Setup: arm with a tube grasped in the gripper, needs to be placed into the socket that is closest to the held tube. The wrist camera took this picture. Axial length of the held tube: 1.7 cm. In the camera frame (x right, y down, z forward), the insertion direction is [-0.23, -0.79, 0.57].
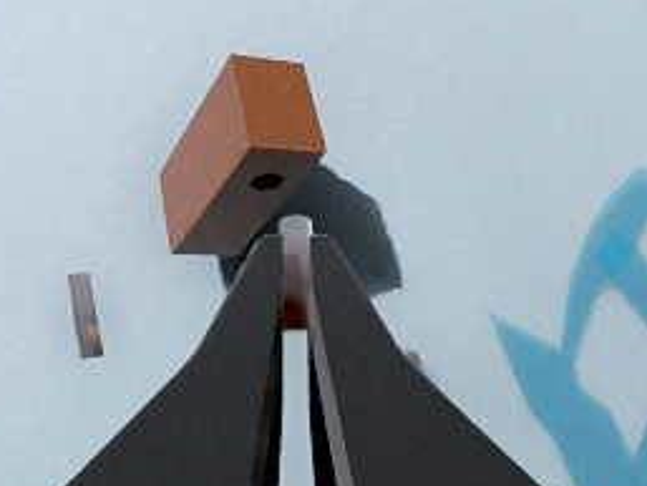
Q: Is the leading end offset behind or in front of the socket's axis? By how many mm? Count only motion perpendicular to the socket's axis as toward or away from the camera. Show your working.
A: Leading end at (295, 221), socket at (266, 182)
Gap along the axis ≈ 4.9 mm
Pushed straight in, it lands at (288, 193)
Its miss has a component of 16.1 px away from the viewer
Scale that way ≈ 3.09 px/mm
Offset = 16.1 / 3.09 = 5.2 mm
Answer: behind, 5.2 mm
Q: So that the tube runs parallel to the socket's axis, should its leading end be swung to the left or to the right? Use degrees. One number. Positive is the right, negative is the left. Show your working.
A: Leading end at (295, 221)
10 mm back along its center line: (295, 284)
If it were straight, that would be at (310, 282)
The difference has a component of 14.7 px to the left
At about 6.95 px/mm, that's 14.7 / 6.95 = 2.1 mm
Its back end leans asin(2.1 / 10) = 12° that way, so its leading end points to the right
Answer: -12
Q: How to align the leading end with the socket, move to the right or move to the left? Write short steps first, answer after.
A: Leading end at (295, 221), socket at (266, 182)
Gap along the axis ≈ 4.9 mm
Pushed straight in, it lands at (288, 193)
Its miss has a component of 18.9 px to the right
Scale that way ≈ 6.67 px/mm
Offset = 18.9 / 6.67 = 2.8 mm
Answer: left
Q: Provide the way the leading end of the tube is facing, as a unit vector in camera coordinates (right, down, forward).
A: [-0.02, -0.81, 0.59]
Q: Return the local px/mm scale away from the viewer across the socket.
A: 3.2
